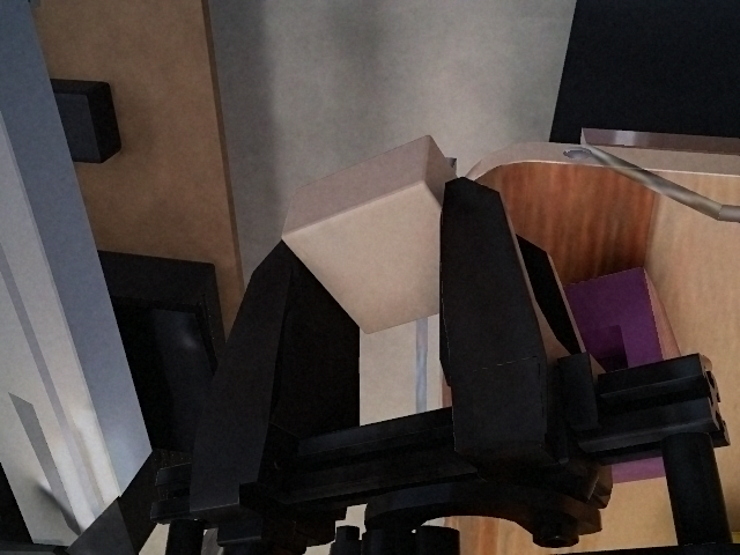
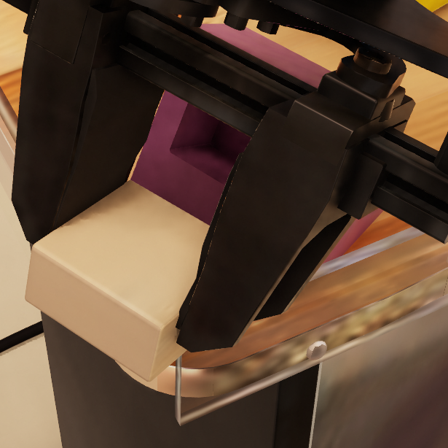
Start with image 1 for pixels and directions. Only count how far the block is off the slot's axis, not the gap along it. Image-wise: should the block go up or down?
Down
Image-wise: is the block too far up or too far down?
Too far up
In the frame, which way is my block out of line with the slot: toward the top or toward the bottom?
top
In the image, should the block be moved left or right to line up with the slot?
Right
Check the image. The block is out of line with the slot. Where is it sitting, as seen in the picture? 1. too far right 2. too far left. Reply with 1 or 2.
2
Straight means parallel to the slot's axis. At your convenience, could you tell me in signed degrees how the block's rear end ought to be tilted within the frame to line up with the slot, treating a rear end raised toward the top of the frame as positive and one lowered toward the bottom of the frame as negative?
-17°
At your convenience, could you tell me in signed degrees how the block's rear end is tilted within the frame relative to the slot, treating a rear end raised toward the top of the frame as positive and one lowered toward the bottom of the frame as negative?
+17°
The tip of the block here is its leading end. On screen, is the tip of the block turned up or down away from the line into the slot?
down
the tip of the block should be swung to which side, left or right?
left
